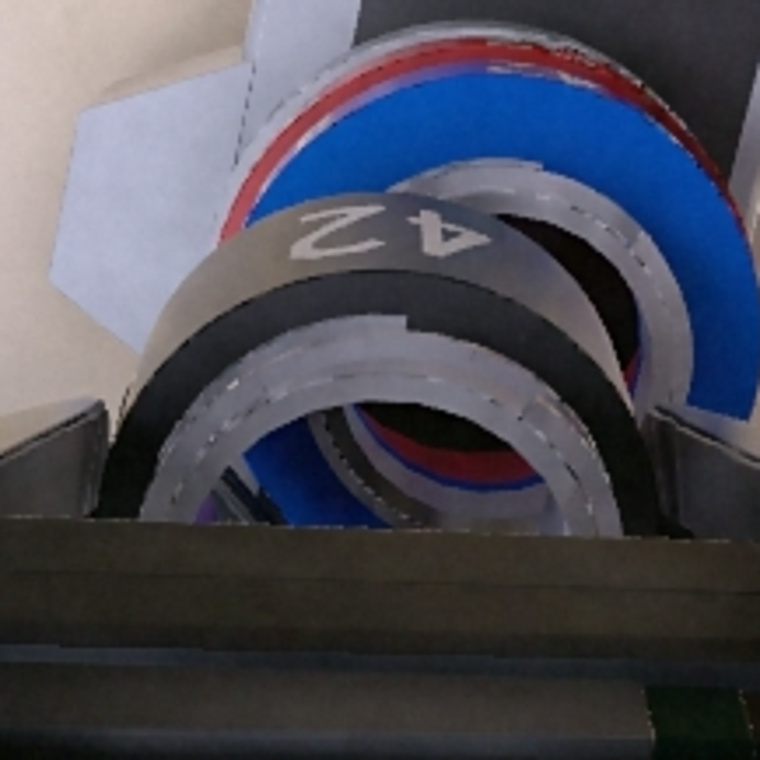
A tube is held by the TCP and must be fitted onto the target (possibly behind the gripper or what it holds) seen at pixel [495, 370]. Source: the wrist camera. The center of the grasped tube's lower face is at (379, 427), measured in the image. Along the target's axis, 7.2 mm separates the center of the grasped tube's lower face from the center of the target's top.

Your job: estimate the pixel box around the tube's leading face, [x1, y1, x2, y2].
[130, 189, 624, 649]
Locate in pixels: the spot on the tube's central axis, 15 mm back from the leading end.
(380, 487)
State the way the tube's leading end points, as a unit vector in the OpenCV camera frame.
[-0.06, -0.29, 0.95]
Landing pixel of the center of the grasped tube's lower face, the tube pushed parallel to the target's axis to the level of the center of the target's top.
(380, 408)
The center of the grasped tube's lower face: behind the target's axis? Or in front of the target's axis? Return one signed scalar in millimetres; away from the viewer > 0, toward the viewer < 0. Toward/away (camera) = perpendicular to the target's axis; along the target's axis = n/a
3.2
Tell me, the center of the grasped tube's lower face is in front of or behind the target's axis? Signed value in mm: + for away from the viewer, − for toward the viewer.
3.2
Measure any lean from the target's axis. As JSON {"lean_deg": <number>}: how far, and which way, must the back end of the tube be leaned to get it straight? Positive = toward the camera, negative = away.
{"lean_deg": 5}
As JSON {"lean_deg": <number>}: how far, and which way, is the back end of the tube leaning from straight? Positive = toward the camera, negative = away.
{"lean_deg": -5}
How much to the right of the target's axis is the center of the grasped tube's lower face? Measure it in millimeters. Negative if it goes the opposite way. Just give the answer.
-12.3
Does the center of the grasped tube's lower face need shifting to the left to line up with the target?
No
